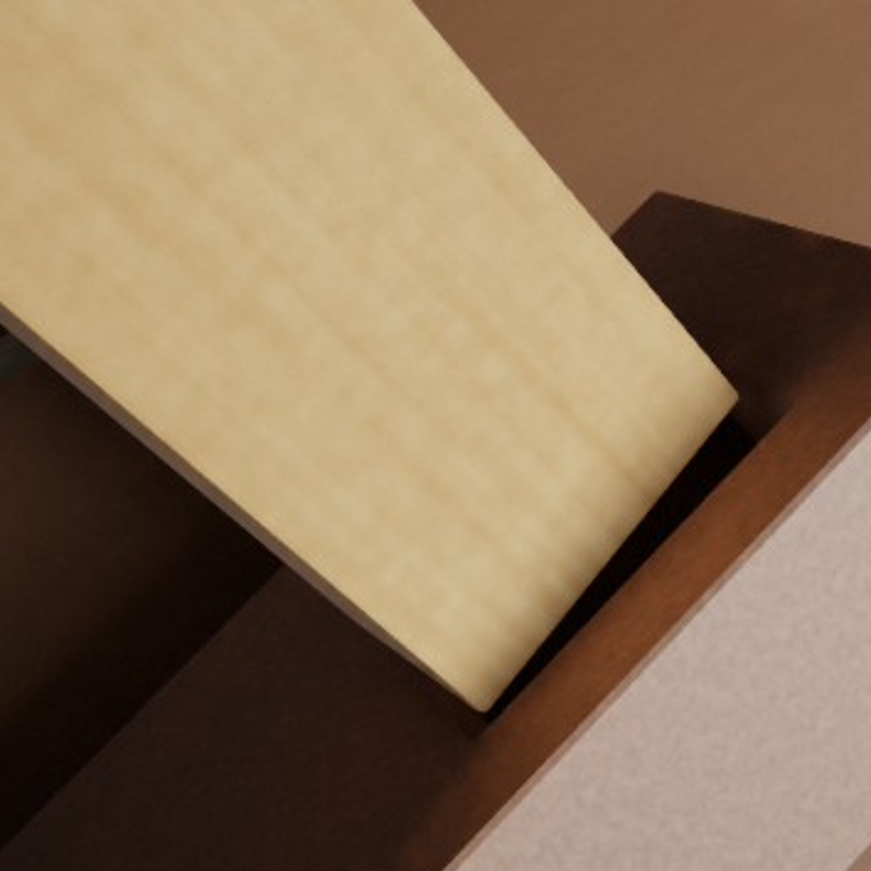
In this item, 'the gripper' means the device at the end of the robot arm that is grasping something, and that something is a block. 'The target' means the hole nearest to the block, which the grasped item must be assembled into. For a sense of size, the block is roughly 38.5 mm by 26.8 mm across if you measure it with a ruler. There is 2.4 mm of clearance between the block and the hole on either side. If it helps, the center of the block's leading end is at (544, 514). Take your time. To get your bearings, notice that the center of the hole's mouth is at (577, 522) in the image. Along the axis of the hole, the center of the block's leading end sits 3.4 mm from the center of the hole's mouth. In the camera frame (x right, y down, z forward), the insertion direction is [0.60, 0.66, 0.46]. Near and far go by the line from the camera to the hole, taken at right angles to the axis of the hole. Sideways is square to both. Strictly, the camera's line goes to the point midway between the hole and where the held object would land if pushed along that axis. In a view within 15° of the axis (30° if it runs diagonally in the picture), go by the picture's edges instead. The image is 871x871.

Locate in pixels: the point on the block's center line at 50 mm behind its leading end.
(185, 156)

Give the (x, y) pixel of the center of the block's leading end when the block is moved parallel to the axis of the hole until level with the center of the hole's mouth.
(566, 536)

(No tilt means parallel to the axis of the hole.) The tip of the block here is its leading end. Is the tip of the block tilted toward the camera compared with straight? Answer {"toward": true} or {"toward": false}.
{"toward": false}

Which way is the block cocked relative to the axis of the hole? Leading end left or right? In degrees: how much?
0 degrees

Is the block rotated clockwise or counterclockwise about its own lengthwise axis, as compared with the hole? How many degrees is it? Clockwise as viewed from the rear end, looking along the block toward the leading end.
Counterclockwise, 7 degrees

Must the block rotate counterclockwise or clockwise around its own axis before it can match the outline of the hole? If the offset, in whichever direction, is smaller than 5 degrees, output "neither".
Clockwise

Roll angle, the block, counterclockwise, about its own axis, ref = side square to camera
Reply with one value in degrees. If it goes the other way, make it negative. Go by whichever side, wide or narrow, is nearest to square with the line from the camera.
10
